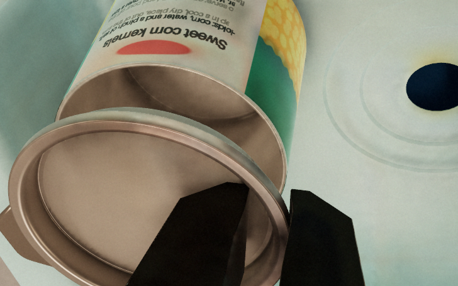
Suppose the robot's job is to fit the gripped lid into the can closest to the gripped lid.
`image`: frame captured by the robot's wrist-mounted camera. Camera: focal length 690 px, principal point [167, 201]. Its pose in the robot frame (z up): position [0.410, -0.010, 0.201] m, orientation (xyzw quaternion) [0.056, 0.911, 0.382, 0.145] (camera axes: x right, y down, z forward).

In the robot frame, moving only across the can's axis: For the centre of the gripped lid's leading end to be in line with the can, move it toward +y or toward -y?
+y
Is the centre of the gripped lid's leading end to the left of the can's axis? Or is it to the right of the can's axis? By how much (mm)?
Right, 0.2 mm
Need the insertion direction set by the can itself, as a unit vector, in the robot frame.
[0.00, 0.00, -1.00]
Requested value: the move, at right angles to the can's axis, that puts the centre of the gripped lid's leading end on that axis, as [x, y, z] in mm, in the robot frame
[3.7, 7.2, 0.0]
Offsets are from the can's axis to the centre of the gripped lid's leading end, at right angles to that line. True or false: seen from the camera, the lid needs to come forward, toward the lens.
False
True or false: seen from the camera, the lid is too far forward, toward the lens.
True
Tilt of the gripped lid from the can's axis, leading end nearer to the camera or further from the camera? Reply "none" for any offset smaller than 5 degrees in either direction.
none
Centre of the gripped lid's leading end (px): [155, 201]
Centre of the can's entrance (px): [167, 161]
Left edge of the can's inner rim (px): [58, 125]
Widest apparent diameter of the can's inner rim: 230 px
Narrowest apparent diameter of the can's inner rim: 163 px
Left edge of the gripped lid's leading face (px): [38, 162]
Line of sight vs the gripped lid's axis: 49 degrees
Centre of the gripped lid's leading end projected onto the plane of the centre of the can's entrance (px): [175, 139]
